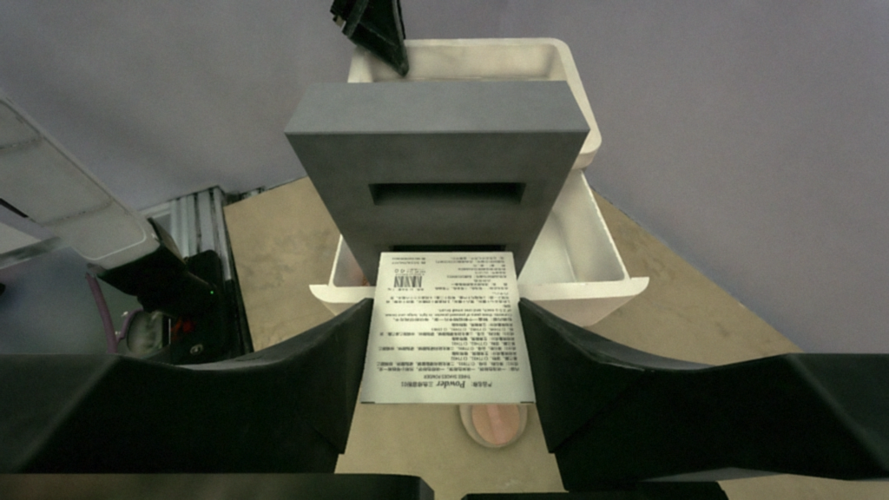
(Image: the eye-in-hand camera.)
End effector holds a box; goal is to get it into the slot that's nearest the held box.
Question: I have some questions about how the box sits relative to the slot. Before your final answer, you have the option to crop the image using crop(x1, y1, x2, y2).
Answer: crop(340, 140, 590, 390)
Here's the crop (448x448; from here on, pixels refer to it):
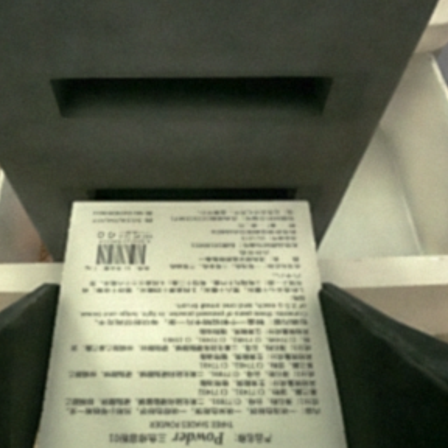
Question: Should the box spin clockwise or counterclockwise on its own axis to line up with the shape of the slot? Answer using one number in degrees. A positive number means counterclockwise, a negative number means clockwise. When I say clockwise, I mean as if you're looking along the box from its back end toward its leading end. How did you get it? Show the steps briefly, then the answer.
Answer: Across its leading end, its midline runs from (77, 212) to (304, 212)
Matched to the slot, that would run from (77, 212) to (304, 211)
So it's rolled about 0°
Final answer: 0
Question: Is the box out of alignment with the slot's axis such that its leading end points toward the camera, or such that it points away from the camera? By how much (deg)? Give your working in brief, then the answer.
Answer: If it were straight, the box would be seen about 59° from end-on
It's seen about 60° from end-on
Its back end leans 60 - 59 = 1° away from the camera, so its leading end points toward the camera
Final answer: Toward, 1 degree
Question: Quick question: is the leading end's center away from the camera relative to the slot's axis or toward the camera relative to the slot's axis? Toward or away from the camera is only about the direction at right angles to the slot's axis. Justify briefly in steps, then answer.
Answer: Leading end at (190, 212), slot at (191, 200)
Gap along the axis ≈ 14.3 mm
Pushed straight in, it lands at (190, 178)
Its miss has a component of 22.2 px toward the camera
Scale that way ≈ 1.51 px/mm
Offset = 22.2 / 1.51 = 14.7 mm
Final answer: Toward
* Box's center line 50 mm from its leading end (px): (191, 363)
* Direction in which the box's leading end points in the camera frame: [0.00, -0.85, 0.53]
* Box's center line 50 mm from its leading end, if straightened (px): (191, 362)
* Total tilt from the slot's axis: 1 degree
